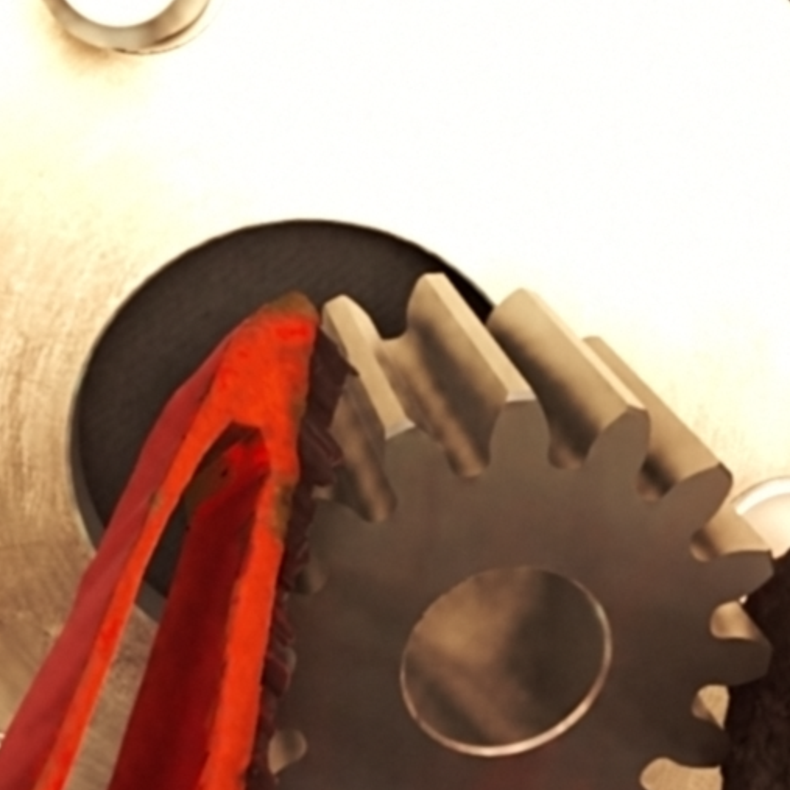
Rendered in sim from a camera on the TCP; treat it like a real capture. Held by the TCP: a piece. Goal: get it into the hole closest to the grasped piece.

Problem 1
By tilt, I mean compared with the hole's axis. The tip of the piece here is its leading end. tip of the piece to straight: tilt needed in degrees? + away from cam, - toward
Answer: +9°
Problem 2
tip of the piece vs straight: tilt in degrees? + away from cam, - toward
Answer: -9°
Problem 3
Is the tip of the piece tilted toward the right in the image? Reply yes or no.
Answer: no
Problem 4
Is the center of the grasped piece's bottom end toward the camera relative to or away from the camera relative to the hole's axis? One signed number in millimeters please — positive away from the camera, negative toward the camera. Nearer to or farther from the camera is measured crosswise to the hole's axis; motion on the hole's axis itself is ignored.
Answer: -2.0
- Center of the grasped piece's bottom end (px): (424, 495)
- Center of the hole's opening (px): (307, 454)
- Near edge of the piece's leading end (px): (385, 278)
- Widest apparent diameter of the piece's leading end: 469 px
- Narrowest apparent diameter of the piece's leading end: 407 px
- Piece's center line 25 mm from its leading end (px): (505, 659)
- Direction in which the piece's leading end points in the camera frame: [-0.17, -0.30, 0.94]
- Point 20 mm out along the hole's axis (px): (315, 527)
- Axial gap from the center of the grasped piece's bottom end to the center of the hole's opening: 23.1 mm
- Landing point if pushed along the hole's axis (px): (398, 417)
